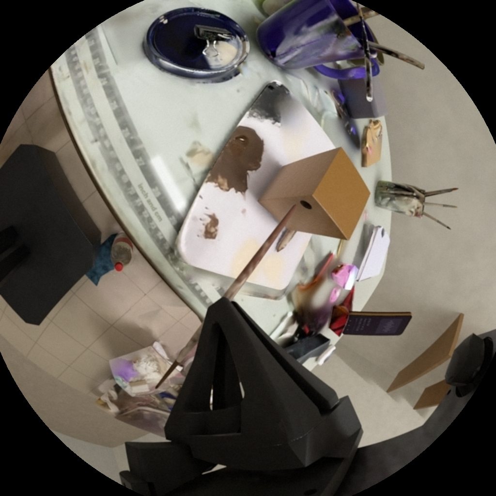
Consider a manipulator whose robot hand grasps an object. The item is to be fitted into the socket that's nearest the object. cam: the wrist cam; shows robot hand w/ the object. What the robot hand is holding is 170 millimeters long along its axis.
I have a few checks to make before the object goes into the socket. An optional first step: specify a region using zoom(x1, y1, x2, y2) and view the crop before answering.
zoom(240, 160, 340, 260)
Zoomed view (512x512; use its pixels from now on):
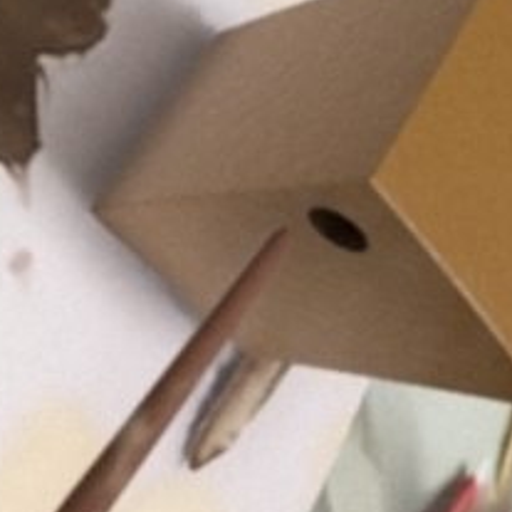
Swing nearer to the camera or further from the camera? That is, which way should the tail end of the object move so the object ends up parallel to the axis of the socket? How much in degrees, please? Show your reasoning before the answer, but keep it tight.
Leading end at [287, 230]
30 mm back along its center line: [140, 432]
If it were straight, that would be at [150, 438]
The difference has a component of 1.7 px further from the camera
At about 1.33 px/mm, that's 1.7 / 1.33 = 1.3 mm
Its tail end leans asin(1.3 / 30) = 2° that way, so its leading end points nearer to the camera
Answer: Nearer, 2 degrees
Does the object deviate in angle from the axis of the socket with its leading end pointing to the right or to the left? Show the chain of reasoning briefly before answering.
Leading end at [287, 230]
30 mm back along its center line: [140, 432]
If it were straight, that would be at [150, 438]
The difference has a component of 11.2 px to the left
At about 8.89 px/mm, that's 11.2 / 8.89 = 1.3 mm
Its tail end leans asin(1.3 / 30) = 2° that way, so its leading end points to the right
Answer: Right
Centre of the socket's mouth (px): [338, 230]
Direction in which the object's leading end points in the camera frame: [0.60, -0.80, 0.03]
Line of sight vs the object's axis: 69 degrees
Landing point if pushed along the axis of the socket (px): [302, 206]
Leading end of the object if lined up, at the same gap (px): [323, 253]
